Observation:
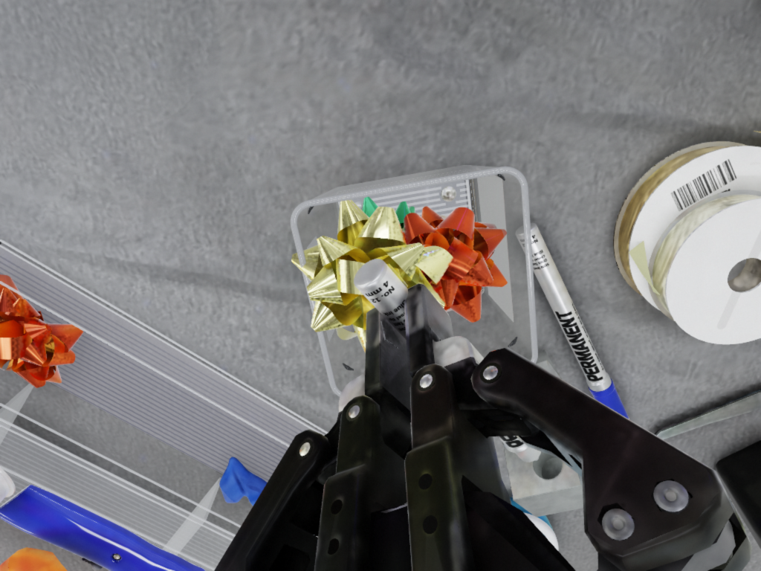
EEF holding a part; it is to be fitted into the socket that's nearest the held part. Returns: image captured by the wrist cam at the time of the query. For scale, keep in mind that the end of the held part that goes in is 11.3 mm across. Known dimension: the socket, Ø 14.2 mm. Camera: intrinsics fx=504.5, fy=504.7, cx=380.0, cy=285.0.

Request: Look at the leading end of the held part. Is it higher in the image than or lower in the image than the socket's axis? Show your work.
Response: Leading end at [536, 458], socket at [547, 464]
Gap along the axis ≈ 4.5 mm
Pushed straight in, it lands at [540, 461]
Its miss has a component of 4.0 px toward the top of the picture
Scale that way ≈ 2.11 px/mm
Offset = 4.0 / 2.11 = 1.9 mm
Final answer: Higher
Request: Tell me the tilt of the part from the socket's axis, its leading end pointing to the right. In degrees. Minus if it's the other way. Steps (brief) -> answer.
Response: Leading end at [536, 458]
50 mm back along its center line: [488, 405]
If it were straight, that would be at [493, 418]
The difference has a component of 3.2 px to the left
At about 2.31 px/mm, that's 3.2 / 2.31 = 1.4 mm
Its rear end leans asin(1.4 / 50) = 2° that way, so its leading end points to the right
Final answer: 2
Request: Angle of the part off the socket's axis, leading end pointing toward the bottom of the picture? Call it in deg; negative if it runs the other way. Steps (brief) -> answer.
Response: Leading end at [536, 458]
50 mm back along its center line: [488, 405]
If it were straight, that would be at [493, 418]
The difference has a component of 14.2 px toward the top of the picture
At about 2.23 px/mm, that's 14.2 / 2.23 = 6.4 mm
Its rear end leans asin(6.4 / 50) = 7° that way, so its leading end points toward the bottom of the picture
Final answer: 7
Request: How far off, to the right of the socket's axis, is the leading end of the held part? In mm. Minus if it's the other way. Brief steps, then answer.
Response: Leading end at [536, 458], socket at [547, 464]
Gap along the axis ≈ 4.5 mm
Pushed straight in, it lands at [540, 461]
Its miss has a component of 6.7 px to the left
Scale that way ≈ 2.08 px/mm
Offset = 6.7 / 2.08 = 3.2 mm
Final answer: -3.2
